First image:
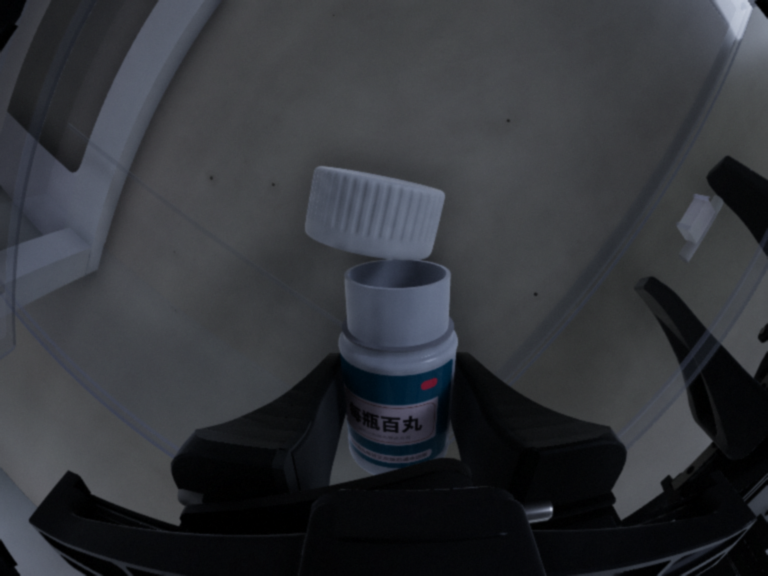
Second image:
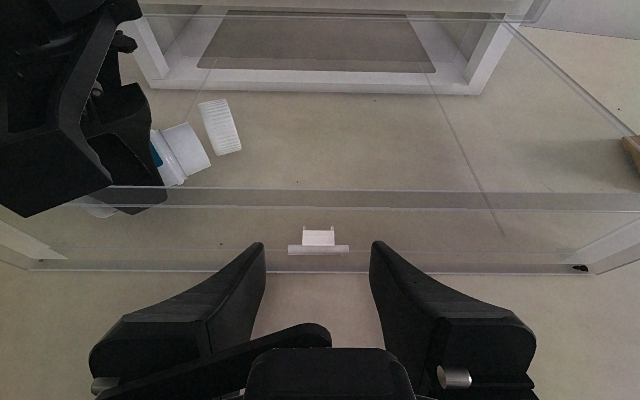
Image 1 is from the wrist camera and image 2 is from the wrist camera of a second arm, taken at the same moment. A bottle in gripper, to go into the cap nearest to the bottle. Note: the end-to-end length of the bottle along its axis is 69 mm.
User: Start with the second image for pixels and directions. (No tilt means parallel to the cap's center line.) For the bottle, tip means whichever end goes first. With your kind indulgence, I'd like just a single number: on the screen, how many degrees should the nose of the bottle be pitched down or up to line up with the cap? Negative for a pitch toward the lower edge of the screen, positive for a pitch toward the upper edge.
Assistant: -8°
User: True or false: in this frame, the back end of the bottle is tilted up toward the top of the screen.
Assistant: False
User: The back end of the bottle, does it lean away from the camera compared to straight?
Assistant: No
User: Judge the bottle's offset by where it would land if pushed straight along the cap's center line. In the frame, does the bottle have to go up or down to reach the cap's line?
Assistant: It has to go up in the frame.
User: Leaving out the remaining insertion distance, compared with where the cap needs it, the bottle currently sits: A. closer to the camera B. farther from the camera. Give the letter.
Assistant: A
